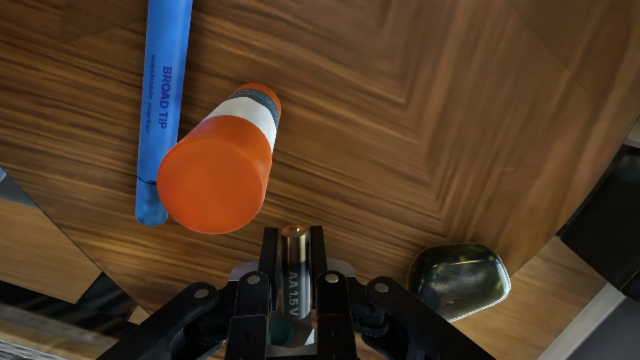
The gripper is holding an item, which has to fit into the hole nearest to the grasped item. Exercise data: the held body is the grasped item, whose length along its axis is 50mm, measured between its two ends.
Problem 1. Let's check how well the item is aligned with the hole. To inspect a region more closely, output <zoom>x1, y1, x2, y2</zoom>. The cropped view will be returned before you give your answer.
<zoom>180, 180, 360, 360</zoom>
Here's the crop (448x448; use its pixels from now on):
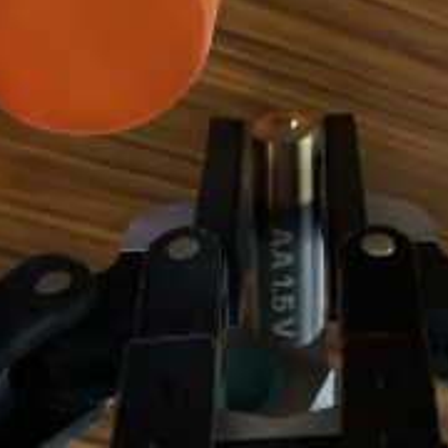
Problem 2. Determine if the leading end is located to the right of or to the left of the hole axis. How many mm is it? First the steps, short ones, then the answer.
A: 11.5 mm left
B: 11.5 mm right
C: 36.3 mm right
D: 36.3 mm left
Leading end at (288, 332), hole at (237, 388)
Gap along the axis ≈ 5.2 mm
Pushed straight in, it lands at (289, 345)
Its miss has a component of 54.5 px right
Scale that way ≈ 4.72 px/mm
Offset = 54.5 / 4.72 = 11.5 mm
Answer: B
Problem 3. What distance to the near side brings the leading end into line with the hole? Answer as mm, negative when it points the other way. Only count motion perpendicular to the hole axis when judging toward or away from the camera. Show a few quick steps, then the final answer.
Leading end at (288, 332), hole at (237, 388)
Gap along the axis ≈ 5.2 mm
Pushed straight in, it lands at (289, 345)
Its miss has a component of 35.3 px to the far side
Scale that way ≈ 4.44 px/mm
Offset = 35.3 / 4.44 = 8.0 mm
Answer: 8.0
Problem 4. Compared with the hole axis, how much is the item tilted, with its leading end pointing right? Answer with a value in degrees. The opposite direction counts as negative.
-3
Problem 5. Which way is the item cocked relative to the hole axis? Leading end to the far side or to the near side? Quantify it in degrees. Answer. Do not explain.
near side, 24°
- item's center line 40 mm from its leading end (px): (286, 160)
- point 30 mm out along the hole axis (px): (228, 307)
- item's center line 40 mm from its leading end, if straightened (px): (284, 215)
